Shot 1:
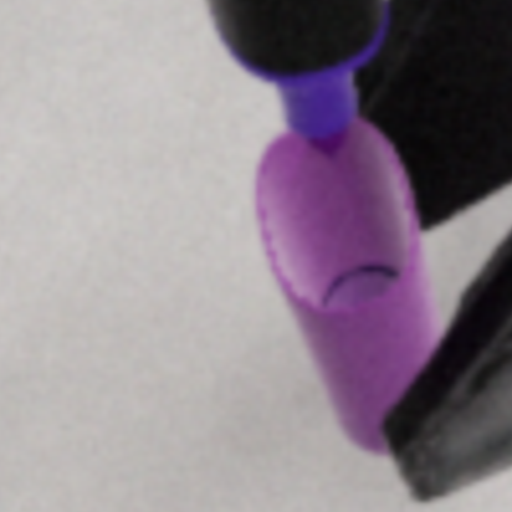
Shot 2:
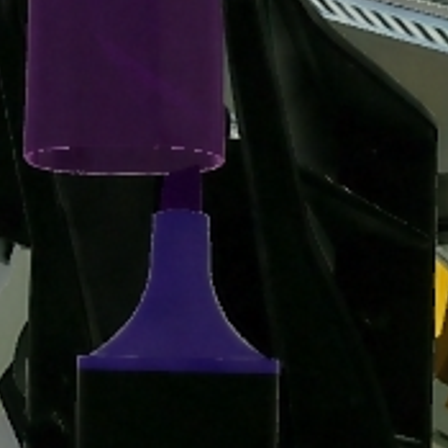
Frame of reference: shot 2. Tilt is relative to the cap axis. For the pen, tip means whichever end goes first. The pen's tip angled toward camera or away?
toward

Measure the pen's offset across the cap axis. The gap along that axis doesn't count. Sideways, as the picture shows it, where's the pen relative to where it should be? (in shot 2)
Too far right

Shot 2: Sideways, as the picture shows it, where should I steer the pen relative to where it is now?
Further left
